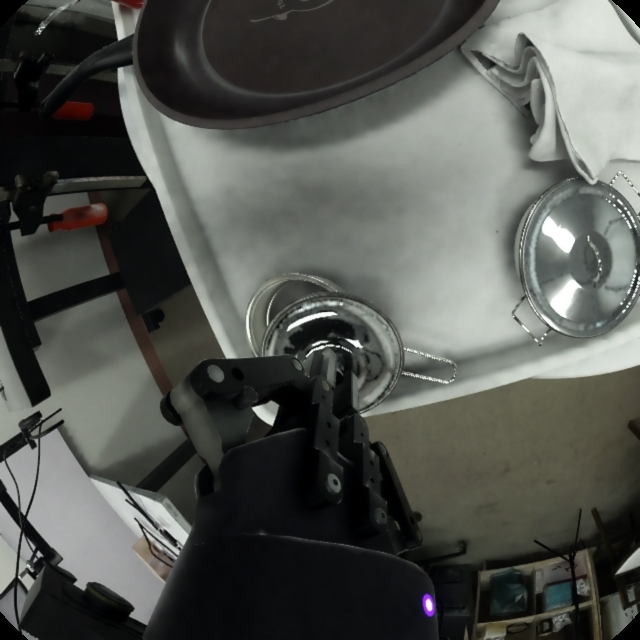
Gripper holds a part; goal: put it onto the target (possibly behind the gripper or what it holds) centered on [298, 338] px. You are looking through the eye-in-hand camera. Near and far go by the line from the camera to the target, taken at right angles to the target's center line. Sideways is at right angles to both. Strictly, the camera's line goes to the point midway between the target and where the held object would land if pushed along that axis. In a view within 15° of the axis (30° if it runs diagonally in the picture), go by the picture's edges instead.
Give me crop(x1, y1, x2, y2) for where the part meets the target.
crop(160, 210, 500, 550)
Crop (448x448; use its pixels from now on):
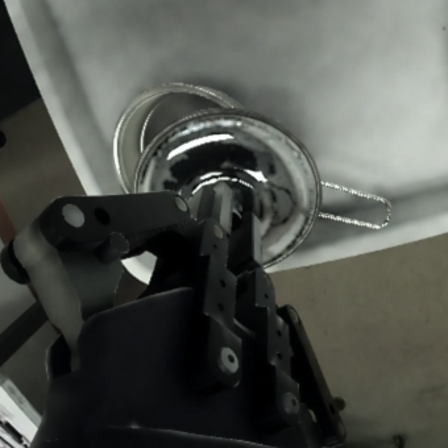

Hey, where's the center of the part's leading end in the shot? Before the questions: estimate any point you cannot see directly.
(226, 199)

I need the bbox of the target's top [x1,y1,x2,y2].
[110, 84, 266, 242]

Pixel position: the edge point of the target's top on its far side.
(142, 217)

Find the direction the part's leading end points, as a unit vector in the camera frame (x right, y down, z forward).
[0.08, -0.37, 0.92]

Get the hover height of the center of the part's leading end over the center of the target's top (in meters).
0.023

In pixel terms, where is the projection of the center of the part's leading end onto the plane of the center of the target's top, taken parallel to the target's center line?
(239, 180)

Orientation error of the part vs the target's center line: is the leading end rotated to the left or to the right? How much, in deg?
13 degrees left

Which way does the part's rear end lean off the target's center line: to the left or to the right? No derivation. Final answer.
right
